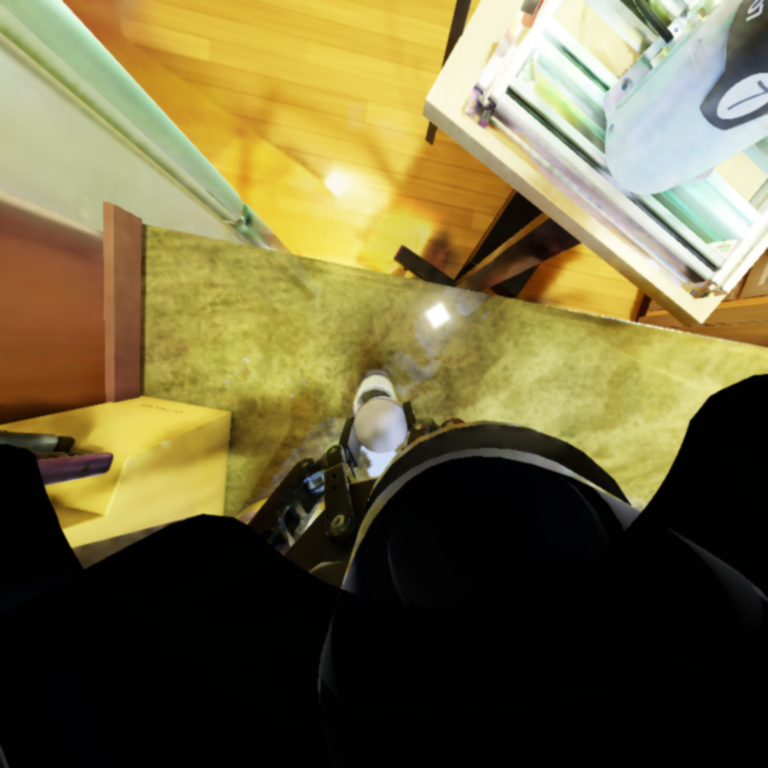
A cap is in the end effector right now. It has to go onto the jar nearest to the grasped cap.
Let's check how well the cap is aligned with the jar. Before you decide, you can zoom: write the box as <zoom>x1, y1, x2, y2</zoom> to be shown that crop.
<zoom>310, 380, 420, 490</zoom>
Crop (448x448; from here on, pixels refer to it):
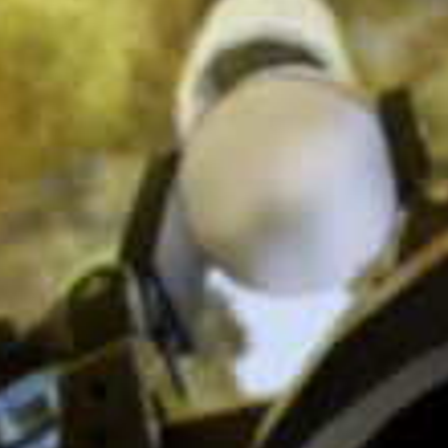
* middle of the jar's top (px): [264, 118]
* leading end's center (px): [295, 173]
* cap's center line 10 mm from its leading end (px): [288, 183]

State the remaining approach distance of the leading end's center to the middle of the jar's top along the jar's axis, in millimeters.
Can't tell exactly at this size: probably 2 to 24 mm. A closer look would settle it.
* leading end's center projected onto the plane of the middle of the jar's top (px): [294, 154]

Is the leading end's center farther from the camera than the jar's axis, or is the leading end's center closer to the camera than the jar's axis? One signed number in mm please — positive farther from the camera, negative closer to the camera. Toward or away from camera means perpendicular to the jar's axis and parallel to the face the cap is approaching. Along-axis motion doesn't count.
8

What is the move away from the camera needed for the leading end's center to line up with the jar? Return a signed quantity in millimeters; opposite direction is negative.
-8

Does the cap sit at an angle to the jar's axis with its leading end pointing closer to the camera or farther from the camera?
farther

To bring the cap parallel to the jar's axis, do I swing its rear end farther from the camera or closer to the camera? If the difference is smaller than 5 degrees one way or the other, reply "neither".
farther

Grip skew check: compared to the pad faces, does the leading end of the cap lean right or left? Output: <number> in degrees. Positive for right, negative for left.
2
